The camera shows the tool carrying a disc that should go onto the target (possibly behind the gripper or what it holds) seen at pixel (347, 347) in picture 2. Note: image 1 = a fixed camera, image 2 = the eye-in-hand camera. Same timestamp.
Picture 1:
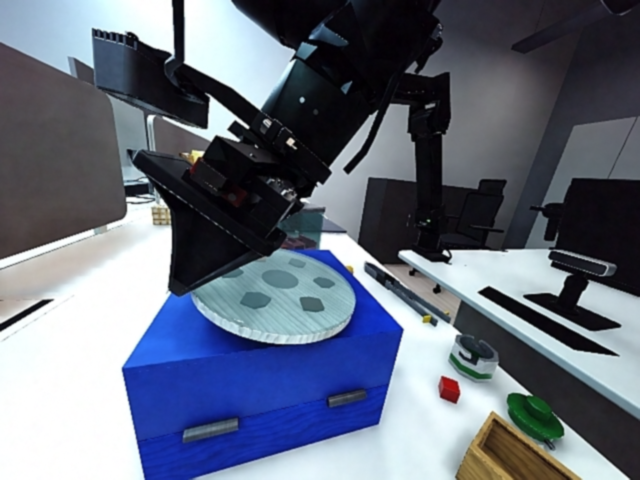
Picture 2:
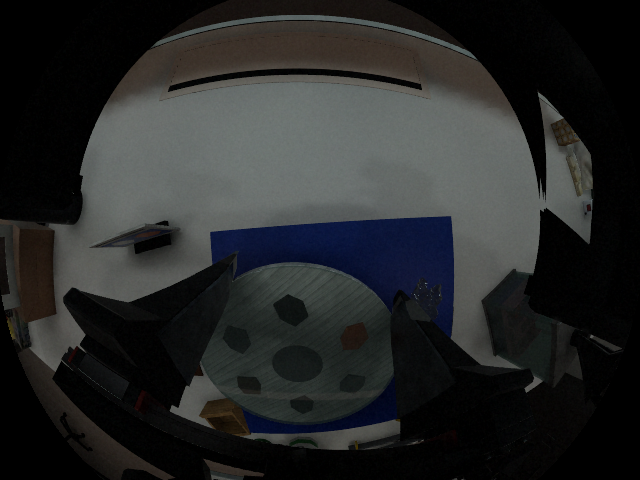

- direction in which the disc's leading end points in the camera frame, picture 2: [-0.04, -0.15, 0.99]
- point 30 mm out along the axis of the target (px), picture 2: x=357, y=370
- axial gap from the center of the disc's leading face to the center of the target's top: 0.0124 m
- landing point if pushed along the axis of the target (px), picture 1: x=278, y=298
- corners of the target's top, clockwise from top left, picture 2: x=209, y=231, x=451, y=215, x=439, y=405, x=249, y=433
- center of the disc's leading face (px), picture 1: x=278, y=285
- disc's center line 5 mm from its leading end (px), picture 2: x=297, y=363
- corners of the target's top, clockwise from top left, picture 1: x=198, y=249, x=329, y=249, x=405, y=329, x=119, y=369
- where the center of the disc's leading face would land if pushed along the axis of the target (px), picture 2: x=298, y=349
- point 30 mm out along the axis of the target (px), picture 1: x=278, y=250
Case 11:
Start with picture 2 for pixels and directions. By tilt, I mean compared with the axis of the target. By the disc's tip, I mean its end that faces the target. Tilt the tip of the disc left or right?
Left
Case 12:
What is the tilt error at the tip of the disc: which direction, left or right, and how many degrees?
Right, 3°
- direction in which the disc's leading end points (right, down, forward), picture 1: [-0.26, 0.93, 0.26]
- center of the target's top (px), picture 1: x=276, y=279
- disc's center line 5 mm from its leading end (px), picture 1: x=280, y=279
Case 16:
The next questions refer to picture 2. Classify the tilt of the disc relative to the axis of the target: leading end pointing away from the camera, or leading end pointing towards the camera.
towards
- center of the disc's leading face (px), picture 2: x=297, y=358
